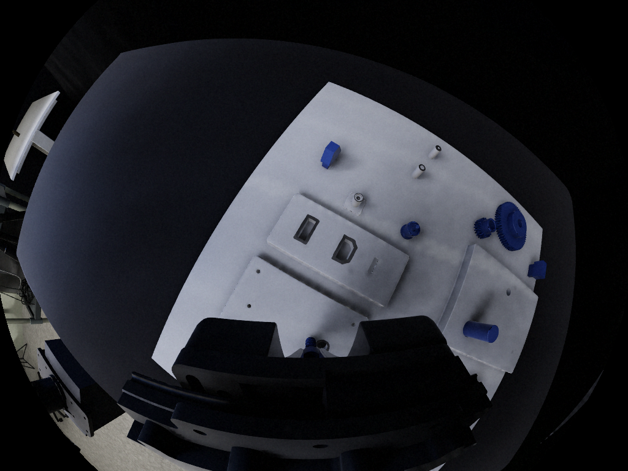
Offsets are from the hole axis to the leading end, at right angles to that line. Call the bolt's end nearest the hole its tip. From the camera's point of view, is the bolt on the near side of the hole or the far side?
The near side.
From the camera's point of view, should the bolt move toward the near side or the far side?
Toward the far side.
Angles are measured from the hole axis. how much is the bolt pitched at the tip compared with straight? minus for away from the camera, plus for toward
+12°
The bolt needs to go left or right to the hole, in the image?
Right
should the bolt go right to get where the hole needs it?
yes
